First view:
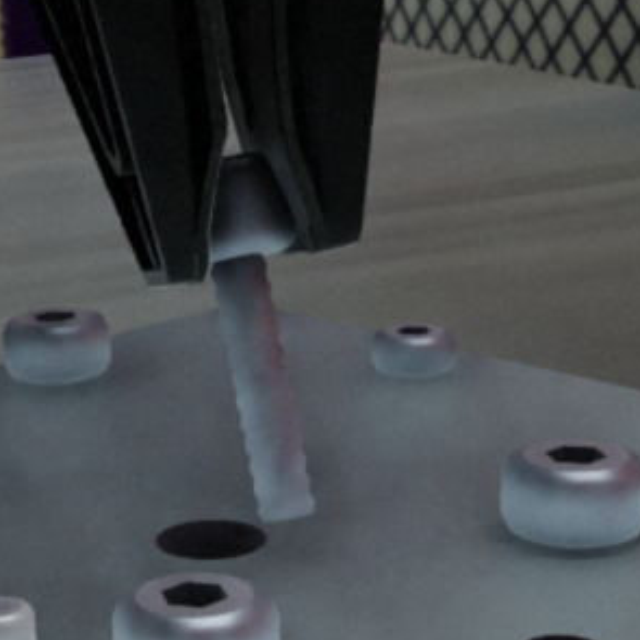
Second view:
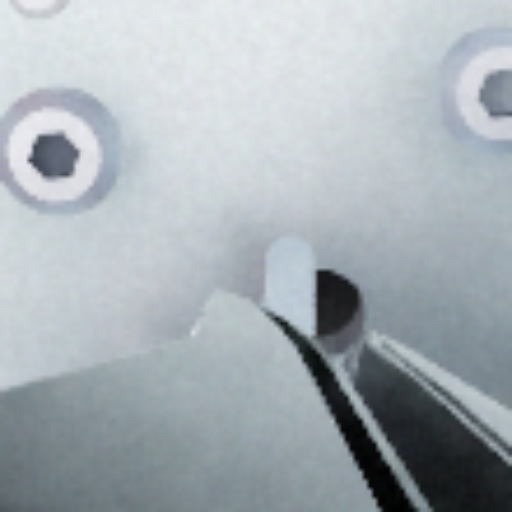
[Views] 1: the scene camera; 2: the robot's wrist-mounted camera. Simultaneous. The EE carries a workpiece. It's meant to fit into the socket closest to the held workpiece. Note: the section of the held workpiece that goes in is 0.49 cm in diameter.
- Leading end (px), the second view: [290, 254]
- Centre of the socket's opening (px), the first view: [210, 539]

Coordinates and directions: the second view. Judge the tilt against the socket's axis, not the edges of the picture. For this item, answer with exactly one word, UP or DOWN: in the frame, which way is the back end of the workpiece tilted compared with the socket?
DOWN

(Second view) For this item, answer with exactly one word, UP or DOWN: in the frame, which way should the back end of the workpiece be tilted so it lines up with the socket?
UP
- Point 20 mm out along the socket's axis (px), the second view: [328, 367]

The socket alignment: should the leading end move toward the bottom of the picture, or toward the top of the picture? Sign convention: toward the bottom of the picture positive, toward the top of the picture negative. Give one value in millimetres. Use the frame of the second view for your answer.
7.4

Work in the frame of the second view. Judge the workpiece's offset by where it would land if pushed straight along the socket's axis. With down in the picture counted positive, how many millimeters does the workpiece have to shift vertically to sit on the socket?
7.4 mm
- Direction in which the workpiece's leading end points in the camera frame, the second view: [-0.02, -0.63, 0.78]
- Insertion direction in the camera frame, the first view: [0.07, 0.95, 0.31]
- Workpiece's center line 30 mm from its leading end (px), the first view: [220, 179]
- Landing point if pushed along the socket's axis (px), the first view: [289, 555]
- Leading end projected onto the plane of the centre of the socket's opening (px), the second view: [290, 247]

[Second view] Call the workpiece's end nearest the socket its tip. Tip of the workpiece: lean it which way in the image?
Left

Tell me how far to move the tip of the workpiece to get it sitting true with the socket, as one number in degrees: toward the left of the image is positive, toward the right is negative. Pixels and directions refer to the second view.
2°
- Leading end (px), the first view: [288, 517]
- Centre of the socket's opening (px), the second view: [320, 314]
